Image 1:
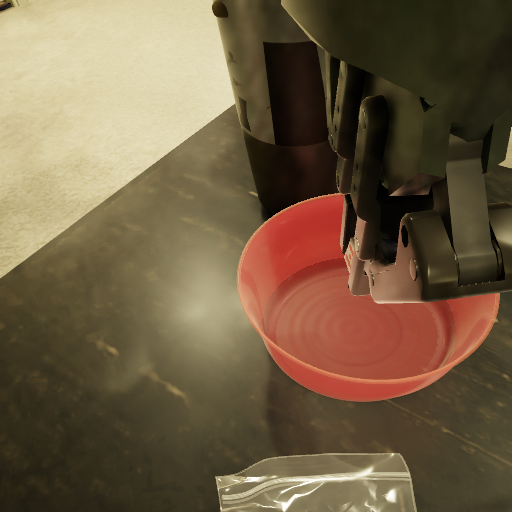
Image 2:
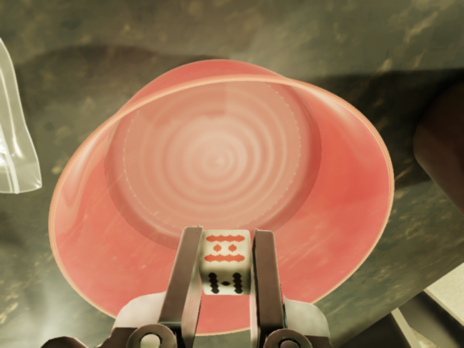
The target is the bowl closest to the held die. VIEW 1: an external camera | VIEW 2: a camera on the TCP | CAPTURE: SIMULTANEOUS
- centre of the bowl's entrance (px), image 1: [362, 270]
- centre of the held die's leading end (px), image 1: [364, 268]
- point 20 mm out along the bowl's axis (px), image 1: [366, 239]
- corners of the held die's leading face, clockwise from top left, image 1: [342, 256], [374, 252], [385, 281], [353, 285]
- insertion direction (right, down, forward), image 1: [0.08, 0.71, 0.70]
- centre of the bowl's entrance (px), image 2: [231, 236]
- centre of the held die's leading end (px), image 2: [227, 242]
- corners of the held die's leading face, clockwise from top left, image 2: [202, 228], [250, 228], [251, 255], [207, 256]
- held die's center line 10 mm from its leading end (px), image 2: [226, 267]
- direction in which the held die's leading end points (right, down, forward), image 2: [0.04, -0.69, 0.72]
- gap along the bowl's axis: 3 mm
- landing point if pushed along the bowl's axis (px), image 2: [226, 236]
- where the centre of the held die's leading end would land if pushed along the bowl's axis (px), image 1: [363, 273]
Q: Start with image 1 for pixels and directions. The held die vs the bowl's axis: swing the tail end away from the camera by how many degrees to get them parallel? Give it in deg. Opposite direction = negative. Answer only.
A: 9
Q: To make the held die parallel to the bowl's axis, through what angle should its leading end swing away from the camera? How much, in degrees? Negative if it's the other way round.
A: -9
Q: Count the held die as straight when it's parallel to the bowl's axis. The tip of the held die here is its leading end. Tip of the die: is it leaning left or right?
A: Left.
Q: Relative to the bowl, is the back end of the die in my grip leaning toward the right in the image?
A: Yes
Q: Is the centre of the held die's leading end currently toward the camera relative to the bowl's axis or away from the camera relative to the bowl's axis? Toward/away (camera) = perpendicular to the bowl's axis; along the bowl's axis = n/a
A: toward
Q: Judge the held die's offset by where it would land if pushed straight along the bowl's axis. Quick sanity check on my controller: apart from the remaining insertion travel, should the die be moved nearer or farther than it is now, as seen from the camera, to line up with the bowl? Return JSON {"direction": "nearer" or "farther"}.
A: {"direction": "farther"}
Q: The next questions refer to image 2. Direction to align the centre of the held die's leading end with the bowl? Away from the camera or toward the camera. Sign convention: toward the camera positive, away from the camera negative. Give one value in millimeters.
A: 0
